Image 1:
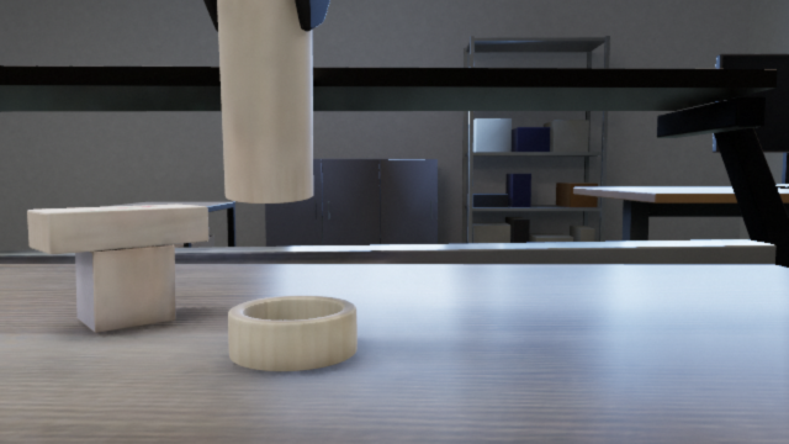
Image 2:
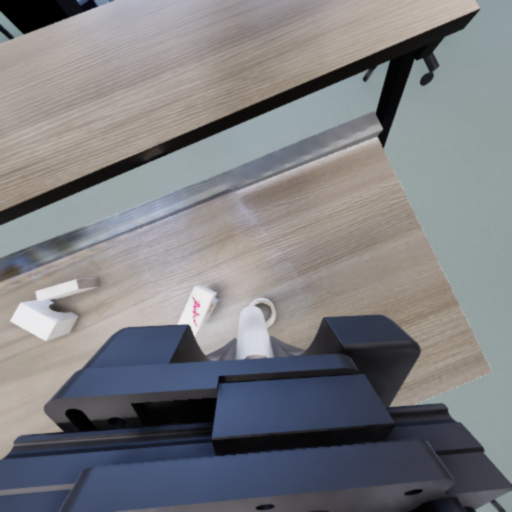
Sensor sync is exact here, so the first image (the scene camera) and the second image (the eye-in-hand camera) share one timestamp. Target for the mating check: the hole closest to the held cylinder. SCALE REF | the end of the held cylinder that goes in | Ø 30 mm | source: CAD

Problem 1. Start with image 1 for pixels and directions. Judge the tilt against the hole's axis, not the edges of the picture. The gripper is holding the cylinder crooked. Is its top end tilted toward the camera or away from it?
toward
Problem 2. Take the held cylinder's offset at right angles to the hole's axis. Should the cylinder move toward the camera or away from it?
toward
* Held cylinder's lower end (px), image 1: [270, 195]
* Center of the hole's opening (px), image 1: [293, 307]
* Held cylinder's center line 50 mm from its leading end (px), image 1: [265, 45]
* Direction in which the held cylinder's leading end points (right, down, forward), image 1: [-0.02, 0.97, 0.22]
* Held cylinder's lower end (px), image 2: [251, 317]
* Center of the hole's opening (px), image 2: [261, 314]
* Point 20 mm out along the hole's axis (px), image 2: [261, 318]
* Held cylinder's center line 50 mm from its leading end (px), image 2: [253, 340]
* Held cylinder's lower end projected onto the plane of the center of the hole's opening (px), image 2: [252, 309]
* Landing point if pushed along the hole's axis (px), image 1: [271, 300]
